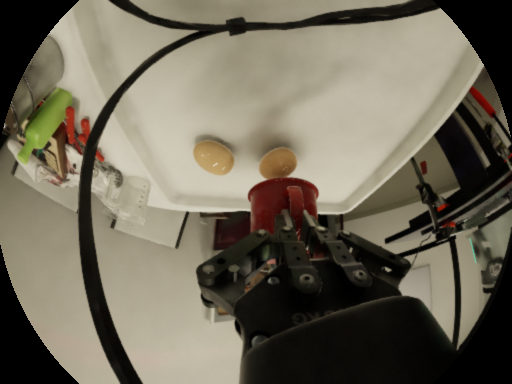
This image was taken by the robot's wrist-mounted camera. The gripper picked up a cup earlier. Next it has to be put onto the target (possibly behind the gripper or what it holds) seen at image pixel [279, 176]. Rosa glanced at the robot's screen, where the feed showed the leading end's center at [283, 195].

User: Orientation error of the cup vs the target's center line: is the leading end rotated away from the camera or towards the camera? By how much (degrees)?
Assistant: Away, 1°
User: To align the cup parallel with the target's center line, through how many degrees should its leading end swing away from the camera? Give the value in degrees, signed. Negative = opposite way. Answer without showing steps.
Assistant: -1
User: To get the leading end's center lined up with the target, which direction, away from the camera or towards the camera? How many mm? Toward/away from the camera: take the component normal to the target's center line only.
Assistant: Can't tell exactly from this view: somewhere between 3.0 mm towards and 9.0 mm away. I'd look again from closer, or from another side.
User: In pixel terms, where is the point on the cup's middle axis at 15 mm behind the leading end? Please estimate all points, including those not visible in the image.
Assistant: [283, 205]
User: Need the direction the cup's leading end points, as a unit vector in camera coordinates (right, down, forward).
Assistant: [0.02, -0.88, 0.48]
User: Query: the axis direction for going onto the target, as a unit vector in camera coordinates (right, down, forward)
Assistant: [0.02, -0.88, 0.47]
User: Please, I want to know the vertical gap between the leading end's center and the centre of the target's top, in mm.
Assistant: 30.9 mm
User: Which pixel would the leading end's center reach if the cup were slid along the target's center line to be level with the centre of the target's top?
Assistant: [281, 175]
